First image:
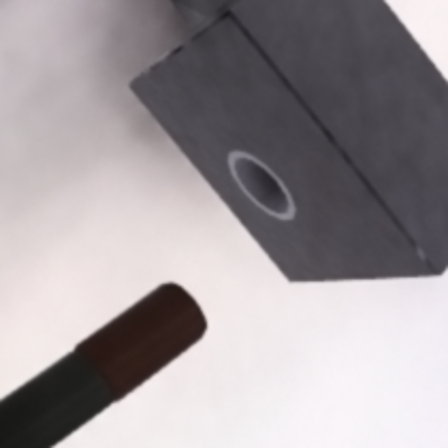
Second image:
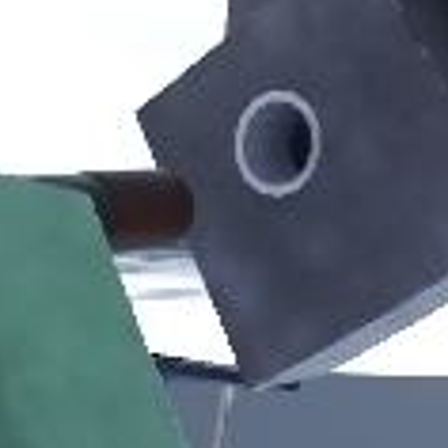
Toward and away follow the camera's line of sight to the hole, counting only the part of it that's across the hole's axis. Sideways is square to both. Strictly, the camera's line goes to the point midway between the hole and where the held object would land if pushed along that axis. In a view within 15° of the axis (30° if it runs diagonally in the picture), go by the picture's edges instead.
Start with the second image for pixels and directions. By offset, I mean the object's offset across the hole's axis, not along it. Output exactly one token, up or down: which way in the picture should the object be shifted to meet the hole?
up

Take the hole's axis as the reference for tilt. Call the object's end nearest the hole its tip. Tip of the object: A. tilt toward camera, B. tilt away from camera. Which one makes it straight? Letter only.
A

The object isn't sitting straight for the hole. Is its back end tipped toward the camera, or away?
Toward

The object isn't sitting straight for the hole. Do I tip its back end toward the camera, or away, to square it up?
Away
